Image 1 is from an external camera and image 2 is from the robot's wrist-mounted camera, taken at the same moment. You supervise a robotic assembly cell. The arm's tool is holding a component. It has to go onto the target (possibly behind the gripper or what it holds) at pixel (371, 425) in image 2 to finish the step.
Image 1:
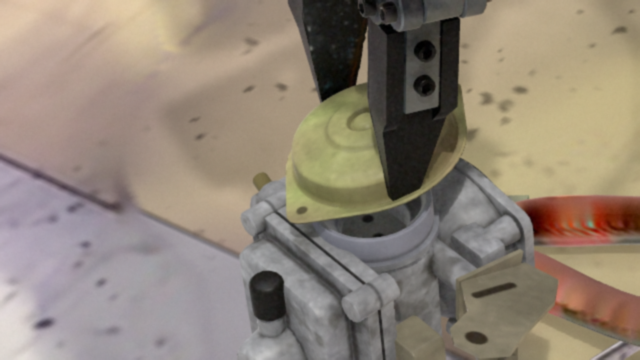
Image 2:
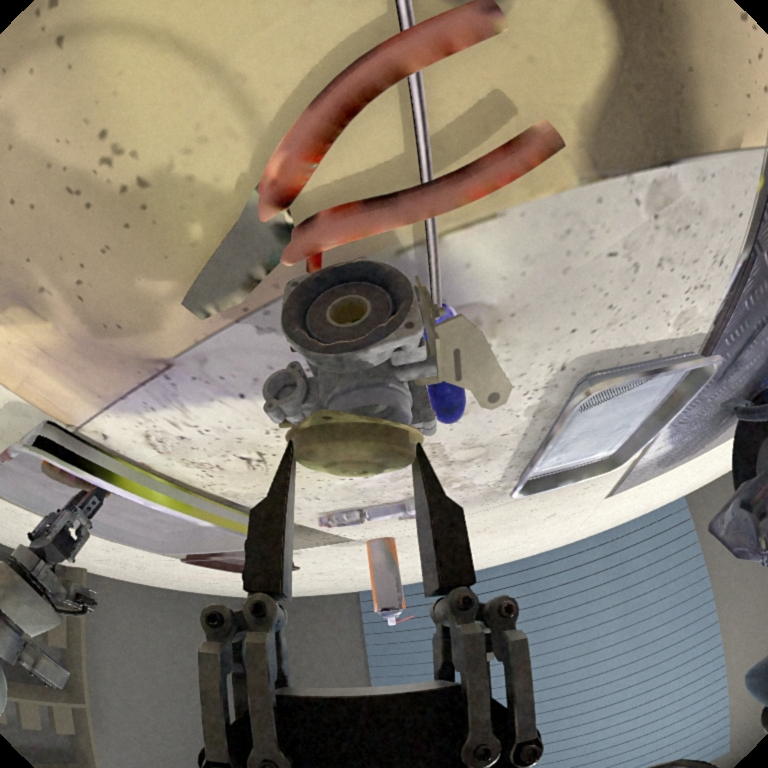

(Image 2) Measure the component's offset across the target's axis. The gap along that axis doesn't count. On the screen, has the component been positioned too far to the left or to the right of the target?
It has been positioned too far to the left.

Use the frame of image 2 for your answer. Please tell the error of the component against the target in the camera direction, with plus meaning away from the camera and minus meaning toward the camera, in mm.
-6.6 mm

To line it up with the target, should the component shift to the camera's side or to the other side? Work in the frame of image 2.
the other side

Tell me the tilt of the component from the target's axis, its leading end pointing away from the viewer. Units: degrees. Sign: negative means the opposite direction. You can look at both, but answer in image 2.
-10
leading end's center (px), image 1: [375, 151]
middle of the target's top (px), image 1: [371, 199]
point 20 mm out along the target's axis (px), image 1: [365, 144]
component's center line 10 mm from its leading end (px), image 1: [366, 124]
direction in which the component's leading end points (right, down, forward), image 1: [0.29, 0.74, 0.61]
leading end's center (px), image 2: [354, 441]
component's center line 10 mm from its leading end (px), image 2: [354, 466]
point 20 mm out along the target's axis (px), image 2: [377, 470]
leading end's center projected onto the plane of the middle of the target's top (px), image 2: [352, 419]
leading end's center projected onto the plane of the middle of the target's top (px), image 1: [378, 177]
